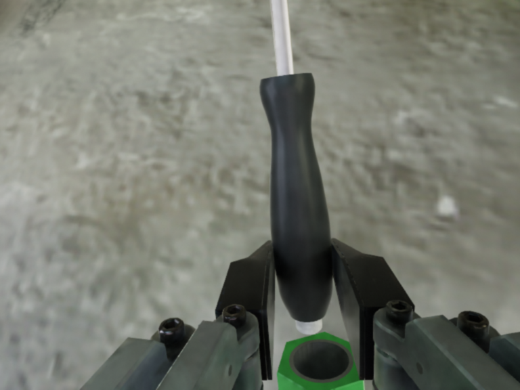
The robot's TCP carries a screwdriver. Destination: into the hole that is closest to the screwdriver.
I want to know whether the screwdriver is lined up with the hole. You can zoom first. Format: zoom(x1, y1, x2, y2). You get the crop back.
zoom(150, 90, 450, 390)
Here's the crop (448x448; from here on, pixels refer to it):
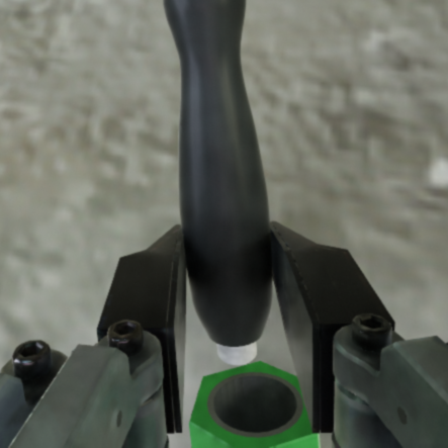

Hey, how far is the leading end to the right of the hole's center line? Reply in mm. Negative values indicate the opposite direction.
-3

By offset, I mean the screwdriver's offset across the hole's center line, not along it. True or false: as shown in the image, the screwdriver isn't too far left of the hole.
False

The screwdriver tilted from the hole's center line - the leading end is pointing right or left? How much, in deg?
0 degrees

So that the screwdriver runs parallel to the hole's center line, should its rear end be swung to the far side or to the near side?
Far side

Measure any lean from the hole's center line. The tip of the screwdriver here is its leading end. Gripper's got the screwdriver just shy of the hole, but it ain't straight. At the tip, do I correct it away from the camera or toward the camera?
Toward
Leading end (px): (237, 353)
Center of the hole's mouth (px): (254, 401)
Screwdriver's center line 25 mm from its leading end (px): (229, 269)
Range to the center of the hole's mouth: 15.7 cm
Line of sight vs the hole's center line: 52 degrees
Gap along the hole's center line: 15 mm
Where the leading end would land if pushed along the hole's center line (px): (241, 401)
